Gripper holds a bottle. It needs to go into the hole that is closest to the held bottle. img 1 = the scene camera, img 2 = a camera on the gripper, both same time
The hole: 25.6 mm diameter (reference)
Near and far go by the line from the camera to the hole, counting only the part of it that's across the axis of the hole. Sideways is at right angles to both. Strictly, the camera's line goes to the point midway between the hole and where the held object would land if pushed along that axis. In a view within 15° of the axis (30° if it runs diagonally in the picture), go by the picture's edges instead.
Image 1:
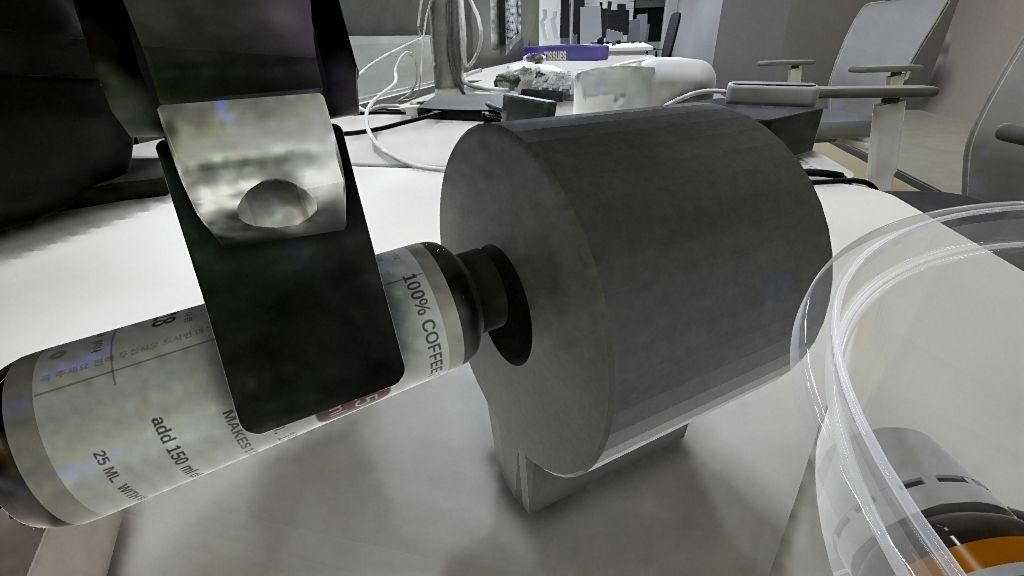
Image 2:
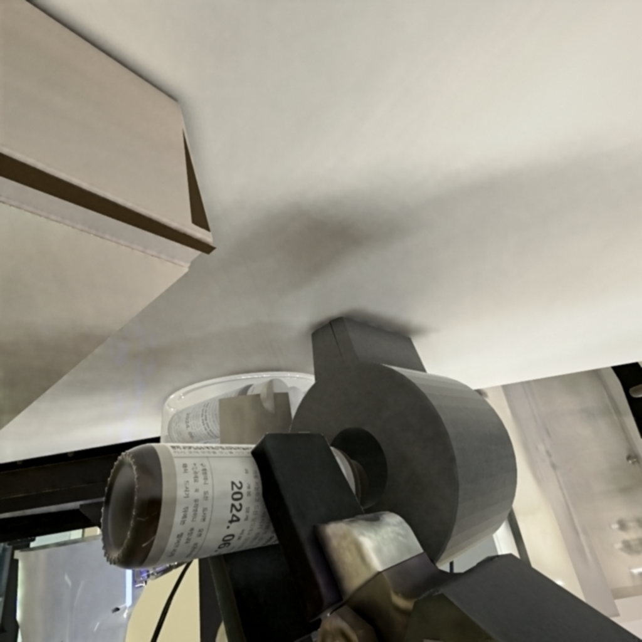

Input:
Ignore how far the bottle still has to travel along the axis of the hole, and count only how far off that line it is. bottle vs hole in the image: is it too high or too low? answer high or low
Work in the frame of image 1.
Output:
high
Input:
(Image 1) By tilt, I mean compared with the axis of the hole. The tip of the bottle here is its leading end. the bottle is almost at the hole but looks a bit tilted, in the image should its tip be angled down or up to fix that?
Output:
its tip should be angled down.
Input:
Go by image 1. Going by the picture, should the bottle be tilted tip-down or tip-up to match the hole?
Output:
tip-down
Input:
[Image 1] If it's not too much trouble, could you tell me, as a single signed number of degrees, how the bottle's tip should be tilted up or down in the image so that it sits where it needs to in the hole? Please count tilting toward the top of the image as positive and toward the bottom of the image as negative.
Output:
-5°
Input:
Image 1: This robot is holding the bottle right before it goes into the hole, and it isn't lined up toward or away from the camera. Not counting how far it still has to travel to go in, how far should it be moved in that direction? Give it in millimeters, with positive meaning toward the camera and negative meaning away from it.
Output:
-3.6 mm
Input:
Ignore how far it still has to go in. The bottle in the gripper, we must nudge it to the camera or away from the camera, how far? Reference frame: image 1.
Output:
Away from the camera, 3.6 mm.
